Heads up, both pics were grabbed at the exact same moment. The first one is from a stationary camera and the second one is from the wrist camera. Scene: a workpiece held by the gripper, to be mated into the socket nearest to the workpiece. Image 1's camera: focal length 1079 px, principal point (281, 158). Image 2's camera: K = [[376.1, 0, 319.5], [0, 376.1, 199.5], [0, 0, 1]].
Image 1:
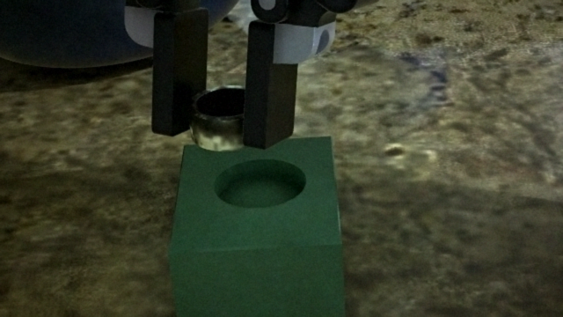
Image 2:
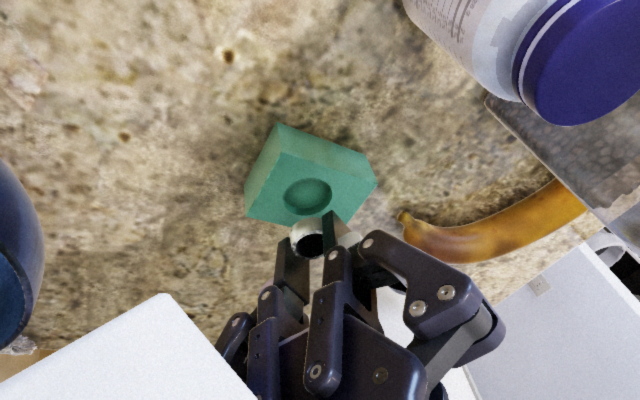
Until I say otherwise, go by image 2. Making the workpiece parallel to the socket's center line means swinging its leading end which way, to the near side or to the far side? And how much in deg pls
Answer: 1 degree to the near side
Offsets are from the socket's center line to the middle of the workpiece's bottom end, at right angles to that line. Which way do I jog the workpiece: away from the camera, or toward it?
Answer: toward
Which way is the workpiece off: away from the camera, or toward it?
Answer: away
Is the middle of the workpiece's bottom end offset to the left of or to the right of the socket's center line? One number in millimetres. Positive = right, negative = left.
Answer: -3
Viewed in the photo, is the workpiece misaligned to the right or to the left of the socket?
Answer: Left
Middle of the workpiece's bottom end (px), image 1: (229, 133)
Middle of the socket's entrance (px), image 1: (259, 182)
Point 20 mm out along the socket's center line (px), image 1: (255, 128)
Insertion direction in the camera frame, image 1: [0.07, 0.86, 0.50]
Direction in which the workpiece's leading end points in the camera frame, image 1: [0.06, 0.87, 0.49]
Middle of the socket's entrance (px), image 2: (307, 197)
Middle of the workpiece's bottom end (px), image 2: (310, 231)
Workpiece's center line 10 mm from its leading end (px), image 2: (313, 244)
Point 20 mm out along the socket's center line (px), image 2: (313, 221)
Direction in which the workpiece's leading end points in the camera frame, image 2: [-0.17, -0.66, 0.73]
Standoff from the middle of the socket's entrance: 20 mm
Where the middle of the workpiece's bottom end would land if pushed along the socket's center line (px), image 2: (305, 207)
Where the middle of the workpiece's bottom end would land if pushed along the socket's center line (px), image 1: (235, 188)
